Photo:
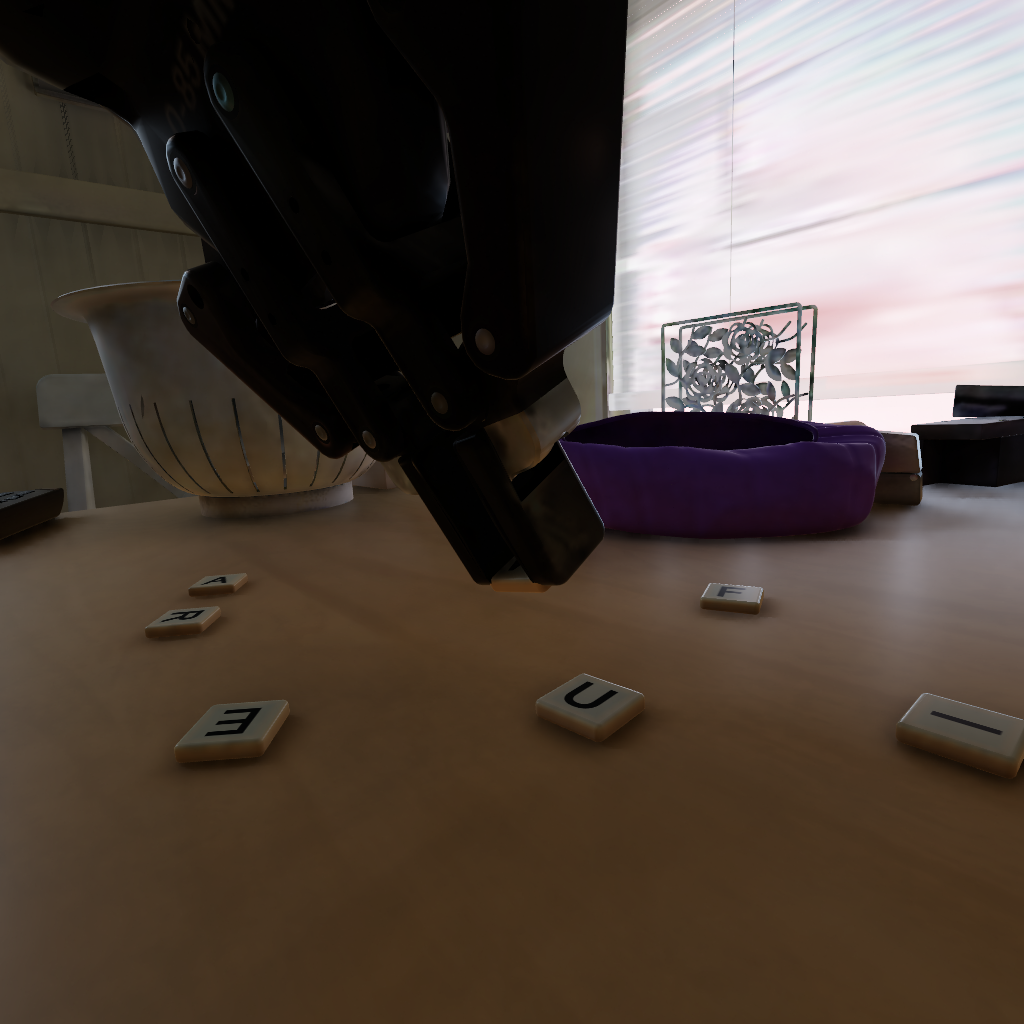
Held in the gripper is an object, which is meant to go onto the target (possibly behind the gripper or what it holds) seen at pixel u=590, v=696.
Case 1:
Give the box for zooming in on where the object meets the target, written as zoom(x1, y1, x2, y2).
zoom(380, 500, 670, 790)
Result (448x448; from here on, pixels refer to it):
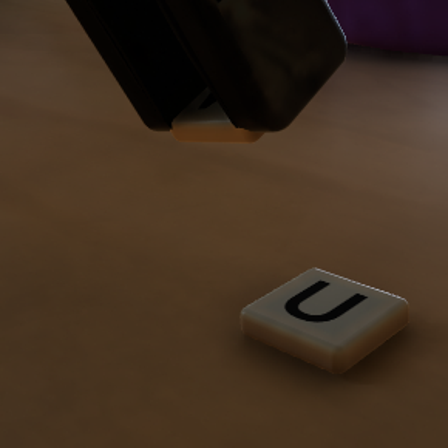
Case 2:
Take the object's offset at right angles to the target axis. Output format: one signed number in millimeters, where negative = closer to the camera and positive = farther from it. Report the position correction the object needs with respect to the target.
-7.7
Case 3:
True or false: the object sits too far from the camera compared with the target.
True
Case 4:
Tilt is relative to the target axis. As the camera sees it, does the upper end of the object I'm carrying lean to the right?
No
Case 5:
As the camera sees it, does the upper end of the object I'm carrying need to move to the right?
Yes
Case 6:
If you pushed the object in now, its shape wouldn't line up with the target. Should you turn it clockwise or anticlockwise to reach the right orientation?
Turn it anticlockwise.
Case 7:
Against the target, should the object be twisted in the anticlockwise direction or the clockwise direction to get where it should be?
anticlockwise
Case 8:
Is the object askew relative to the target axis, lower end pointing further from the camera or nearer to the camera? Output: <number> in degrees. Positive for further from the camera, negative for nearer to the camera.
9
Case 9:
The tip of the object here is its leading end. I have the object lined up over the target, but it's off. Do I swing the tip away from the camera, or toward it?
Toward the camera.
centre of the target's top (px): [324, 303]
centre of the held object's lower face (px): [250, 108]
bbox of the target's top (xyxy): [235, 263, 413, 352]
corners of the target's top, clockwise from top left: [235, 308], [313, 263], [413, 298], [338, 352]
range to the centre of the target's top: 14.1 cm
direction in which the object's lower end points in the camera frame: [0.46, 0.85, 0.27]
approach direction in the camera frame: [0.06, 0.98, 0.18]
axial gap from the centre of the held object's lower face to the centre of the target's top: 0.0284 m
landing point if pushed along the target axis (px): [258, 280]
